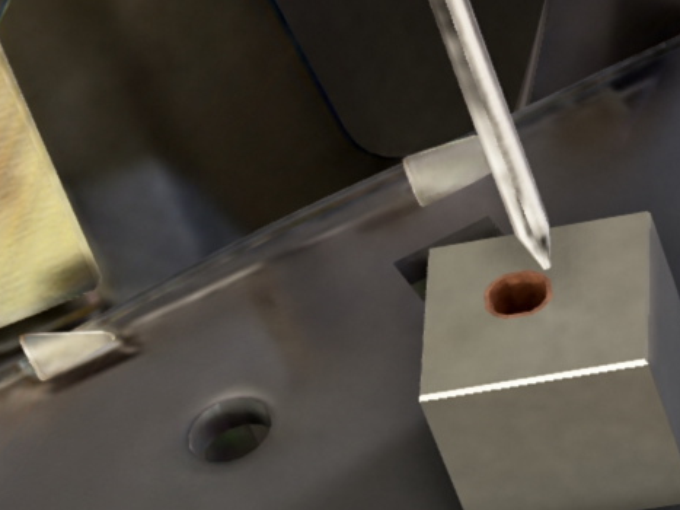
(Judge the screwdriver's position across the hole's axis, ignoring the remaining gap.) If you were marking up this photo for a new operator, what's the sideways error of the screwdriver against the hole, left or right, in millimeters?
Right, 4.5 mm

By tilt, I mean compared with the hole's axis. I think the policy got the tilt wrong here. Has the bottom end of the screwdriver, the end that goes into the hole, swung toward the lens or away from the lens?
toward

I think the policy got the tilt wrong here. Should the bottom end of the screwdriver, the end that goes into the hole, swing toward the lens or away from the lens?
away

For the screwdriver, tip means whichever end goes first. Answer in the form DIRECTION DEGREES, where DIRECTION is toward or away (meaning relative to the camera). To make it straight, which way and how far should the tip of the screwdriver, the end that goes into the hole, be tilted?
away 13.7
